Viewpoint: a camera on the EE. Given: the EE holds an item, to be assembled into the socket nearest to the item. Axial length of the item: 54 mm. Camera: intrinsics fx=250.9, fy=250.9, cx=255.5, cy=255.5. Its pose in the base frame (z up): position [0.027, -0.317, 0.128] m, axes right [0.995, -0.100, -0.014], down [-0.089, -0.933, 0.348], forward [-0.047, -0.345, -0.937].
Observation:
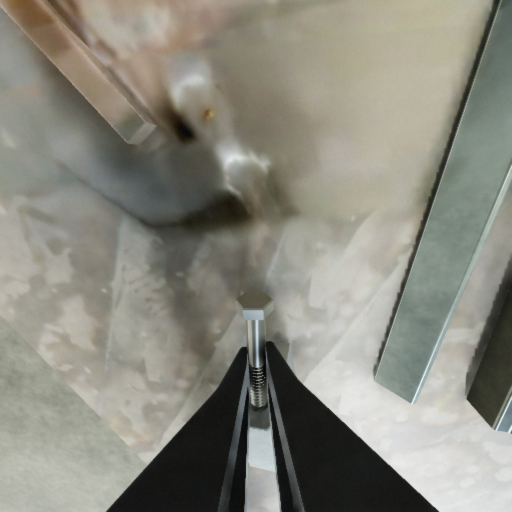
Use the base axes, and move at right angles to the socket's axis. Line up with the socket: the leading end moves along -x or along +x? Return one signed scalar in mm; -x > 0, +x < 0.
+0.5
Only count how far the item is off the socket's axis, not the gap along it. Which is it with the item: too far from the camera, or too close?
Too close to the camera, 2.1 mm.
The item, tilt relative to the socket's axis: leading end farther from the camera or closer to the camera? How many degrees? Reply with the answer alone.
4° farther
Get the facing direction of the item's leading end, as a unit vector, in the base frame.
[-0.06, -1.00, -0.03]
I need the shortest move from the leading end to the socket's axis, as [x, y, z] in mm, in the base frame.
[-0.5, -0.1, -2.0]
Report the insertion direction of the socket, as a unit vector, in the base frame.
[0.10, -0.99, 0.00]
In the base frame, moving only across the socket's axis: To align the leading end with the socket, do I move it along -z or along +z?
-z
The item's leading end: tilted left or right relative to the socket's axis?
left
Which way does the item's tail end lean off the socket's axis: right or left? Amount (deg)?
9° right
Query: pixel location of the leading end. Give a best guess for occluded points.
[259, 400]
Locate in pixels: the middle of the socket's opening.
[259, 401]
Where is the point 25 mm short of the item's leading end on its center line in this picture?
[257, 358]
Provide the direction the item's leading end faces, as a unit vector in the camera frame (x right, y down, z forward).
[0.04, 0.93, 0.37]
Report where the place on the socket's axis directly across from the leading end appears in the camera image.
[258, 396]
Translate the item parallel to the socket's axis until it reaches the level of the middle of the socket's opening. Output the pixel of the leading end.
[260, 405]
